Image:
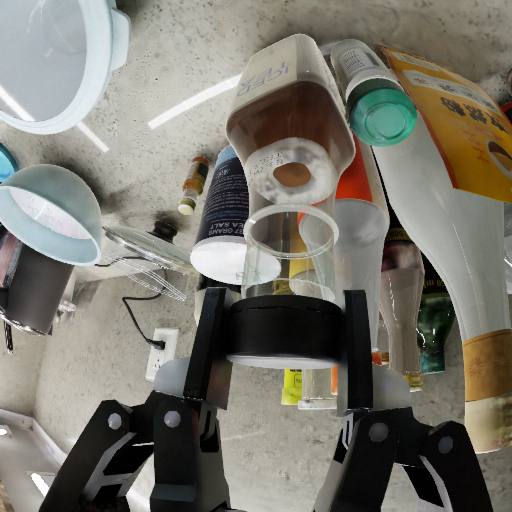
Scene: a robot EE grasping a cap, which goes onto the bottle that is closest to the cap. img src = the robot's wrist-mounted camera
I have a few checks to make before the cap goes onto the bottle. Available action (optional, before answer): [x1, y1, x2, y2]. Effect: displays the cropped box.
[190, 220, 390, 420]
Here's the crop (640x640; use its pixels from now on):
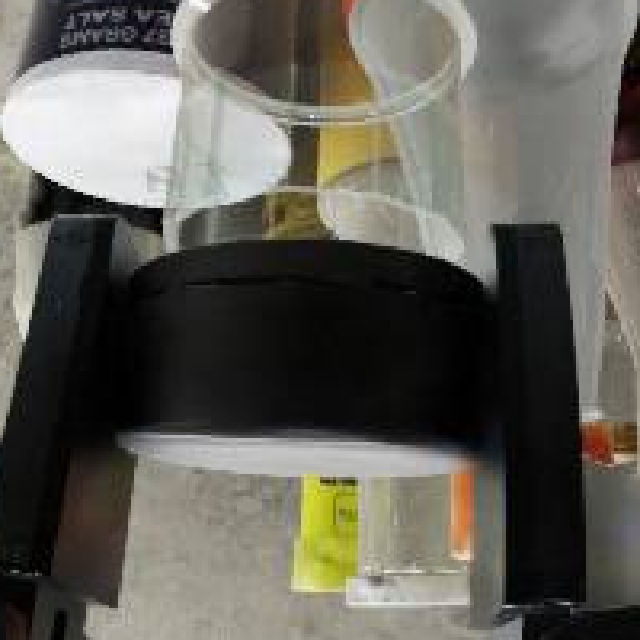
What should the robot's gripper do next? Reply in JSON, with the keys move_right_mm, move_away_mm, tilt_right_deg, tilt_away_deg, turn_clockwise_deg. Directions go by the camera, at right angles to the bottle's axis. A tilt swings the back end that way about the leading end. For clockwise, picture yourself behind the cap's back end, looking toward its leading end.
{"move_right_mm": 0.1, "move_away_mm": -0.1, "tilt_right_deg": -1, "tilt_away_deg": 0, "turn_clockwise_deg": 0}
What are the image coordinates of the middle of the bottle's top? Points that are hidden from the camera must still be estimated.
[312, 249]
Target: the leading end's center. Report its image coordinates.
[308, 299]
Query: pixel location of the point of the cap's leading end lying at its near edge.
[311, 233]
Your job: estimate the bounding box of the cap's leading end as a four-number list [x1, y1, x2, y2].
[128, 233, 487, 342]
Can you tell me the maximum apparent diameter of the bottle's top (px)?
303 px
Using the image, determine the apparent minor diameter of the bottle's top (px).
108 px
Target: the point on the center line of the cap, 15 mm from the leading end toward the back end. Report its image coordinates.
[300, 433]
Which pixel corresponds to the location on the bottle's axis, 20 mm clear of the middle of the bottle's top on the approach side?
[300, 425]
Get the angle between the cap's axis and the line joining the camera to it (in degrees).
73.0°
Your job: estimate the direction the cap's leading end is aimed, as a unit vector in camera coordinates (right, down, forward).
[0.09, -0.87, 0.49]
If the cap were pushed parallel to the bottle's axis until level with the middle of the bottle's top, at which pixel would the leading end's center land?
[310, 249]
